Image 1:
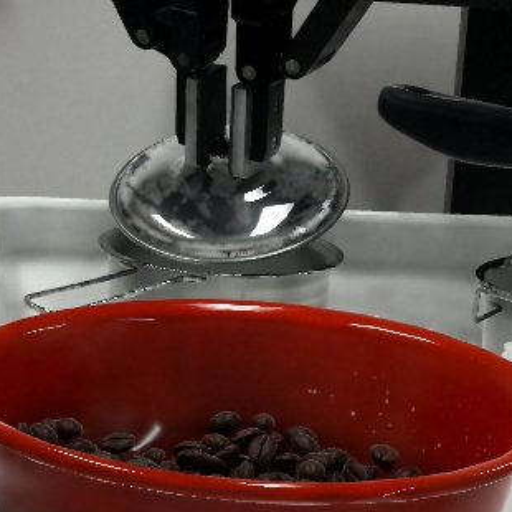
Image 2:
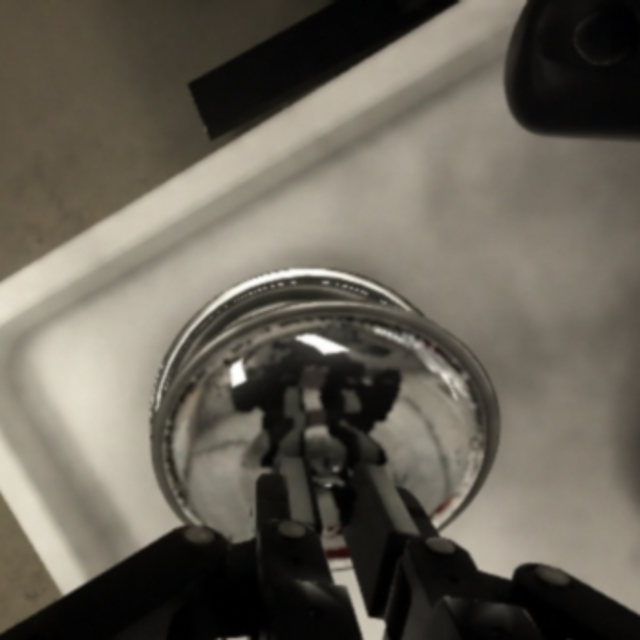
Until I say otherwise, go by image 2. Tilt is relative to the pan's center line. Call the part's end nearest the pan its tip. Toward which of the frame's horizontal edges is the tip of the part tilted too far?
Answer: Toward the top edge
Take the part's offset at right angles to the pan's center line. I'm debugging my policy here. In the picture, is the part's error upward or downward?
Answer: Downward
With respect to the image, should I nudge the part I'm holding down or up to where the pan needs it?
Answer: up
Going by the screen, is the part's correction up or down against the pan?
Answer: The correction is up on the screen.
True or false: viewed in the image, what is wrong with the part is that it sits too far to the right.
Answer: True
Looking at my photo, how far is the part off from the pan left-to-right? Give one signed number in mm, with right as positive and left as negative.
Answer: +3 mm
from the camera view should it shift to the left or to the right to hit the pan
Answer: to the left
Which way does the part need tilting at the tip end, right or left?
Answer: Right
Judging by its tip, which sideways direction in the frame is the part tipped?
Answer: Left
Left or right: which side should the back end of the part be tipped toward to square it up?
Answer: Left
